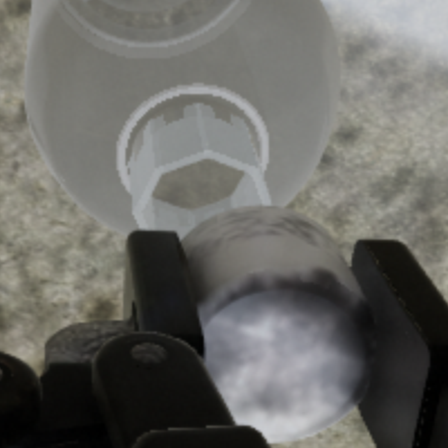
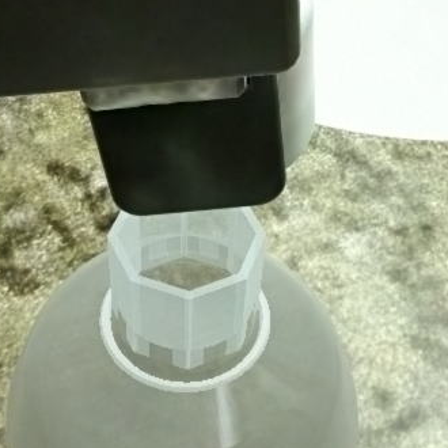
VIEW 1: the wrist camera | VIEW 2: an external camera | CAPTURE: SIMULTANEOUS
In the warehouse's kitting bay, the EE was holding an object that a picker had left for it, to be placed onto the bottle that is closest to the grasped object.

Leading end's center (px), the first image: (253, 290)
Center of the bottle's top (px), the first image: (203, 213)
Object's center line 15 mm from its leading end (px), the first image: (269, 338)
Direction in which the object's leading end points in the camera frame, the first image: [0.06, -0.43, 0.90]
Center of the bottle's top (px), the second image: (187, 234)
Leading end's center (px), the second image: (212, 117)
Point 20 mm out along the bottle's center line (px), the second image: (187, 141)
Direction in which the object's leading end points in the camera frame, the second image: [0.08, 0.64, 0.76]
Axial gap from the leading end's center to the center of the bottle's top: 18 mm
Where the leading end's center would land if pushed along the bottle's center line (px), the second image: (210, 201)
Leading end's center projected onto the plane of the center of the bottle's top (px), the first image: (239, 232)

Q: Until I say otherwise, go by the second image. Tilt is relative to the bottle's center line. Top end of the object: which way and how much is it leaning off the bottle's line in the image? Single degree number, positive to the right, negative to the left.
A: -6°

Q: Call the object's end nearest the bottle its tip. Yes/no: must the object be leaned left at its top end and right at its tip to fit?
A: no

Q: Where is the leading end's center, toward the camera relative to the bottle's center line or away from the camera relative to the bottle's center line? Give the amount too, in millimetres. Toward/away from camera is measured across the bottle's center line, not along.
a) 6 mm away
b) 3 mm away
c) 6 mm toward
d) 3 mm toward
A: a

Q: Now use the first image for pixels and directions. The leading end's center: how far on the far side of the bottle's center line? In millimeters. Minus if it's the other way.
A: 5

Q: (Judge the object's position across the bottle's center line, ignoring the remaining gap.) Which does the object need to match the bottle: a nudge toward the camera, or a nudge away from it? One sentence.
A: It needs a nudge toward the camera.
